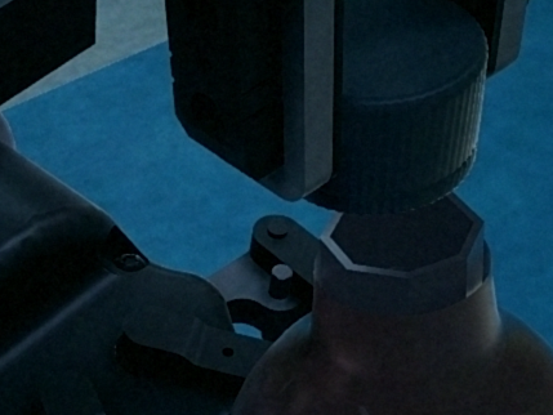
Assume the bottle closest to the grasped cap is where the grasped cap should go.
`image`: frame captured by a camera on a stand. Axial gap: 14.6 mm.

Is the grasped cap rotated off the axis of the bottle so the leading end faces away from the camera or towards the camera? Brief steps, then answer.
If it were straight, the grasped cap would be seen about 57° from end-on
It's seen about 51° from end-on
Its upper end leans 57 - 51 = 6° towards the camera, so its leading end points away from the camera
=> away

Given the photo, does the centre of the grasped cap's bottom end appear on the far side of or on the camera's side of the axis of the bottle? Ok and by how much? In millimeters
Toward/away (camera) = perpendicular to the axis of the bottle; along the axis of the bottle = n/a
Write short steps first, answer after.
Leading end at (370, 149), bottle at (400, 229)
Gap along the axis ≈ 14.6 mm
Pushed straight on, it lands at (373, 229)
Its miss has a component of 1.7 px away from the camera
Scale that way ≈ 3.85 px/mm
Offset = 1.7 / 3.85 = 0.4 mm
=> 0.4 mm to the far side

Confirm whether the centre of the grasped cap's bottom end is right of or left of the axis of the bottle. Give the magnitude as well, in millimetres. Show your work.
Leading end at (370, 149), bottle at (400, 229)
Gap along the axis ≈ 14.6 mm
Pushed straight on, it lands at (373, 229)
Its miss has a component of 27.3 px left
Scale that way ≈ 6.69 px/mm
Offset = 27.3 / 6.69 = 4.1 mm
=> 4.1 mm left
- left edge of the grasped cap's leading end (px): (267, 150)
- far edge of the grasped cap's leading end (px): (369, 88)
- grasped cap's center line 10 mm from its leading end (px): (374, 93)
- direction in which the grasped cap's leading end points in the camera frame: [0.13, 0.65, 0.75]
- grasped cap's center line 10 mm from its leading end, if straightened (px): (368, 90)
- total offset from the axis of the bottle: 4.1 mm
